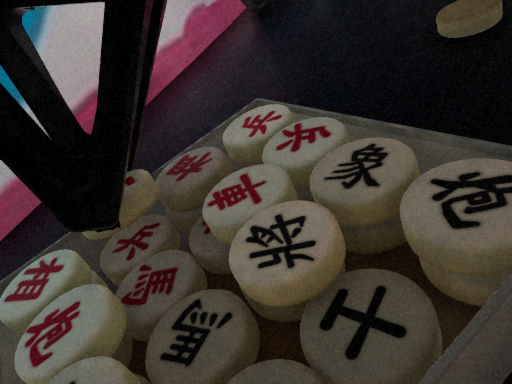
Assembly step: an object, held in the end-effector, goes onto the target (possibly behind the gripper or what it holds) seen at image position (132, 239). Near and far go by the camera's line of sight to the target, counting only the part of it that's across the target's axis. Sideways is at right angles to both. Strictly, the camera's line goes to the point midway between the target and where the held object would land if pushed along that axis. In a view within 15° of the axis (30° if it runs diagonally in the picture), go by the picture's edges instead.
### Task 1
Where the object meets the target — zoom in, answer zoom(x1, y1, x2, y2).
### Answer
zoom(90, 150, 240, 300)
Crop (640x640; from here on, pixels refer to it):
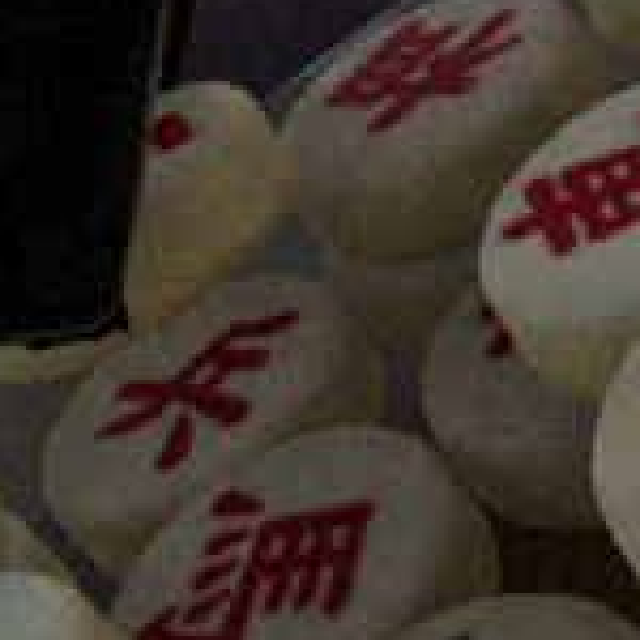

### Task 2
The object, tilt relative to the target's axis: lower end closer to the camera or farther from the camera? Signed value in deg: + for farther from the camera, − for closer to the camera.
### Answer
-8
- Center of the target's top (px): (183, 383)
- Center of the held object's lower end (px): (149, 274)
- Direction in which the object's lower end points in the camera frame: [0.43, 0.80, 0.41]
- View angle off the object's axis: 72 deg
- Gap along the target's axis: 9.8 mm
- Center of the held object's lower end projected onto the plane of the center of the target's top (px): (220, 364)
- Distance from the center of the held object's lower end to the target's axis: 3.3 mm
